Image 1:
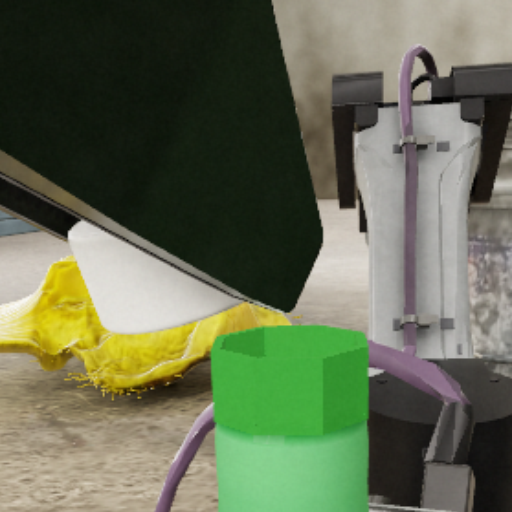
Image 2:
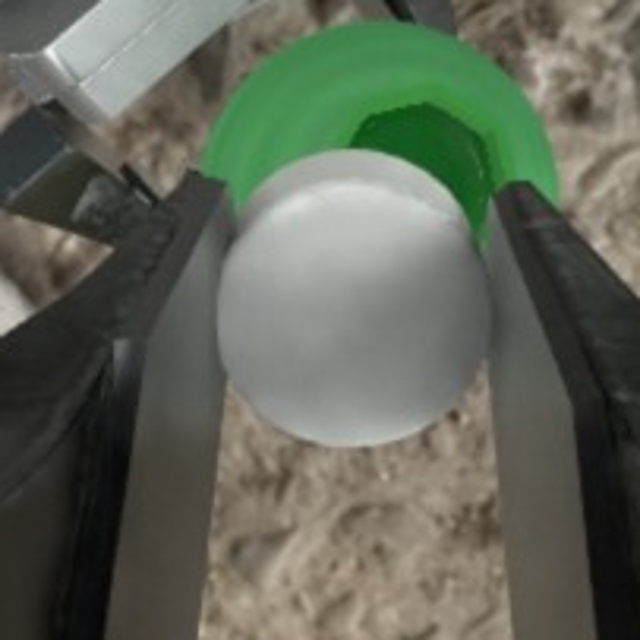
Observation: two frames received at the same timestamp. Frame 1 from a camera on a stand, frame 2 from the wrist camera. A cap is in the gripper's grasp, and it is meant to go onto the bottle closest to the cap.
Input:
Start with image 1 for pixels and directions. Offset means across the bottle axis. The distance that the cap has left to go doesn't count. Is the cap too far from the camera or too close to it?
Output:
Too far from the camera, by 2.7 mm.
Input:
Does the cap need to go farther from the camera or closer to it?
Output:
Closer to the camera, by 2.7 mm.
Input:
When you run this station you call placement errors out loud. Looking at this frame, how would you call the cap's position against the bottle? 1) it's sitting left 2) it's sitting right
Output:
1
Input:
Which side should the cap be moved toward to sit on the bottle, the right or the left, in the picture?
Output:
right
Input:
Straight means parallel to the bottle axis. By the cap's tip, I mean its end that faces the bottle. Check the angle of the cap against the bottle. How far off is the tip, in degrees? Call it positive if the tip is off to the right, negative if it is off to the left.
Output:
+15°
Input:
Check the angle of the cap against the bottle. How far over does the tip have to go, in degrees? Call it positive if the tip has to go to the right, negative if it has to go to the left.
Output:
-15°
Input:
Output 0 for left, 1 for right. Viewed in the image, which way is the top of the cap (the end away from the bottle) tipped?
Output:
0
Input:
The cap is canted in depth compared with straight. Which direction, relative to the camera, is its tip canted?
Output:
Away from the camera
